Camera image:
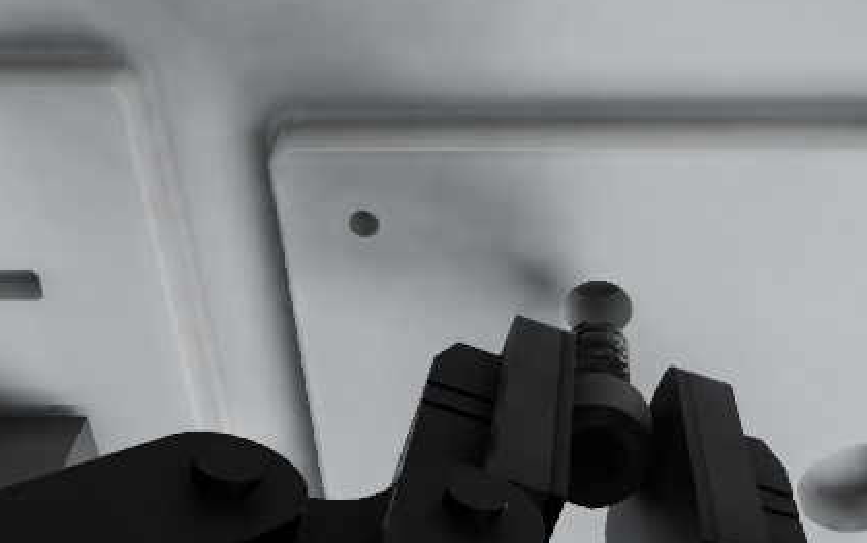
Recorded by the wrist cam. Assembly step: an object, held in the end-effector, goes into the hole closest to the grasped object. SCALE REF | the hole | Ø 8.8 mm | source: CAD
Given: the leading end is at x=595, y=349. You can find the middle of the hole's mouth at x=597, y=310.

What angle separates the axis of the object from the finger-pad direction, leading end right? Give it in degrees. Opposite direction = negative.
1
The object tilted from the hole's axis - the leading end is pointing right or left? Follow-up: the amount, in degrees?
Right, 1 degree
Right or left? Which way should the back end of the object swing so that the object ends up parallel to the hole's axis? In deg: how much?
Right, 1 degree
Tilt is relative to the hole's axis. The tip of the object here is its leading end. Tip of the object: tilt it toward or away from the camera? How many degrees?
Toward, 13°
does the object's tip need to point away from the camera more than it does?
no
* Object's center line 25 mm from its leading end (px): x=594, y=442
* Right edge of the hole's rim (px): x=631, y=309
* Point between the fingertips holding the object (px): x=590, y=451
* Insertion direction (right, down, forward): [-0.01, -0.60, 0.80]
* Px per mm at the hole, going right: 7.7
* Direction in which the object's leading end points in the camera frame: [0.00, -0.41, 0.91]
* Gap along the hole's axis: 8.3 mm
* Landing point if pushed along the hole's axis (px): x=595, y=311
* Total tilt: 13 degrees
